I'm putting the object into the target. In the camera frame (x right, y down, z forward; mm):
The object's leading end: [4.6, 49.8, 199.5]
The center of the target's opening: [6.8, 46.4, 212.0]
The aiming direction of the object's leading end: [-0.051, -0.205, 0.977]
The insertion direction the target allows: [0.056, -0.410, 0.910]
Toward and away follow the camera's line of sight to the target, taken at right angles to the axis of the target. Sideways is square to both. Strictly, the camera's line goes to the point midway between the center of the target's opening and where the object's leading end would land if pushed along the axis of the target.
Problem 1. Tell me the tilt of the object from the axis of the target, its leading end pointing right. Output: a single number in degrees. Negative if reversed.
-6
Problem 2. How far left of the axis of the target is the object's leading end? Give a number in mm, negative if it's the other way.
2
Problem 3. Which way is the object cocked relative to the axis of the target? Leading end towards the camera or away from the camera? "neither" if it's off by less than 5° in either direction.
Away
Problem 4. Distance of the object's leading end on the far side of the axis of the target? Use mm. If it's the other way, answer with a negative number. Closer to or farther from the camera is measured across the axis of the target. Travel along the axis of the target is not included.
-2
